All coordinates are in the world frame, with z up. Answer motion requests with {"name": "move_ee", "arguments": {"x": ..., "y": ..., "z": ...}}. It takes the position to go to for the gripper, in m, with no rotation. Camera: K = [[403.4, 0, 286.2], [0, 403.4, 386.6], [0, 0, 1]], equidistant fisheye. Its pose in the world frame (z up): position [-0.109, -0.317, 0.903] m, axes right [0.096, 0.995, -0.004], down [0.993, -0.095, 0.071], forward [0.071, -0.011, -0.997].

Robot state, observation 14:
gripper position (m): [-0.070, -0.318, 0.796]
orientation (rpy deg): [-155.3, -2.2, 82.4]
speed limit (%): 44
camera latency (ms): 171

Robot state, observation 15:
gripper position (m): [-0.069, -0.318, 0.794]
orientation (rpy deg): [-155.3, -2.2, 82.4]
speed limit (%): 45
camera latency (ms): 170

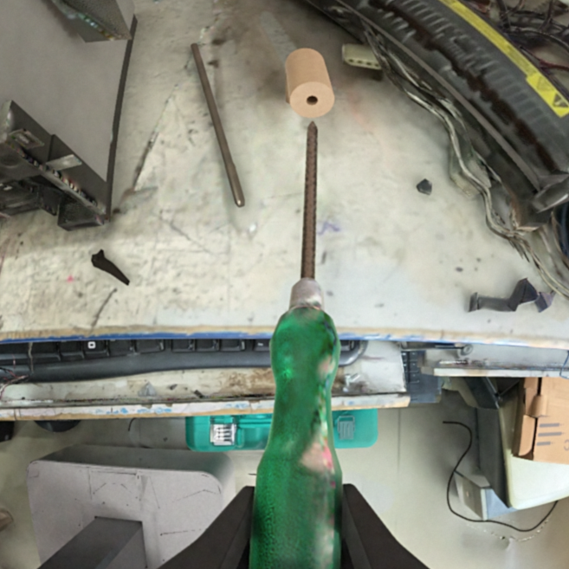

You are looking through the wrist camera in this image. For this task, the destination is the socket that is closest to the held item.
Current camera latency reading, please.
170 ms
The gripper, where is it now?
[-0.069, -0.318, 0.794]
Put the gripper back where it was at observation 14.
{"name": "move_ee", "arguments": {"x": -0.070, "y": -0.318, "z": 0.796}}
